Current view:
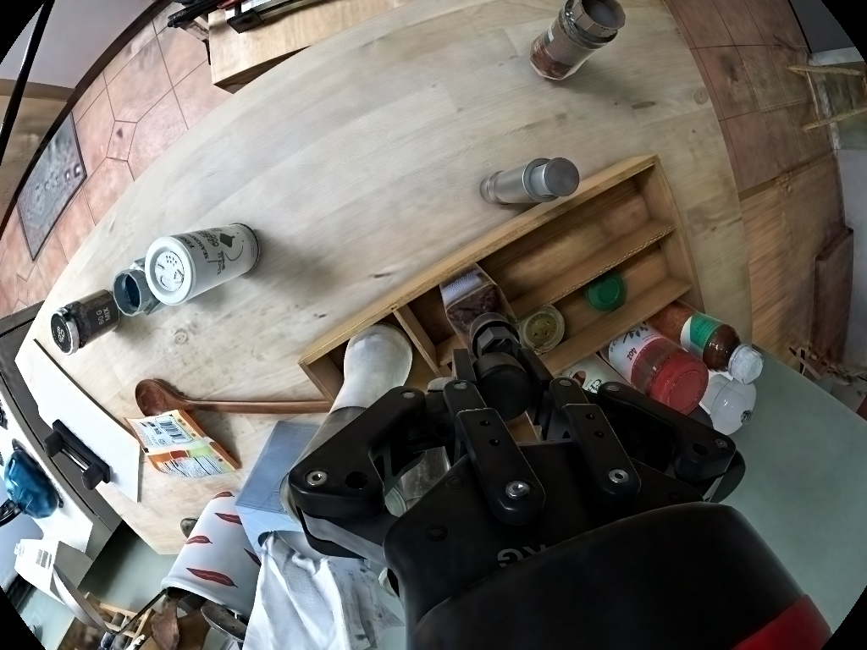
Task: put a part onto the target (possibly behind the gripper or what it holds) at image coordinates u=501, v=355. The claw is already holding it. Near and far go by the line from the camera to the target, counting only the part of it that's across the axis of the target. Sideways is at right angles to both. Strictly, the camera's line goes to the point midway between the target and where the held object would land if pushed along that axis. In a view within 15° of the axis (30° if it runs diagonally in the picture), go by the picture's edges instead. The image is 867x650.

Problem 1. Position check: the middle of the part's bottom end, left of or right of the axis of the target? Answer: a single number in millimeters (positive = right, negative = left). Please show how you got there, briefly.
Leading end at [495, 379], target at [501, 355]
Gap along the axis ≈ 16.6 mm
Pushed straight on, it lands at [488, 363]
Its miss has a component of 15.2 px left
Scale that way ≈ 1.97 px/mm
Offset = 15.2 / 1.97 = 7.7 mm
=> -7.7

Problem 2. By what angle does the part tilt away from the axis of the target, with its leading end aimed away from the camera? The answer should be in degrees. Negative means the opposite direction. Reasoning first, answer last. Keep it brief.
If it were straight, the part would be seen about 31° from end-on
It's seen about 26° from end-on
Its tail end leans 31 - 26 = 5° towards the camera, so its leading end points away from the camera
=> 5

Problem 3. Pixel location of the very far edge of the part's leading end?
[505, 401]

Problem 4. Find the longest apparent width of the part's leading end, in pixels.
57 px

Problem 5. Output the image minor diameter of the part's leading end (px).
51 px

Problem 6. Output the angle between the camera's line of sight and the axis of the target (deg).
28 degrees

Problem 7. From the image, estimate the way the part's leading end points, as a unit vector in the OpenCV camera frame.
[-0.03, -0.24, 0.97]
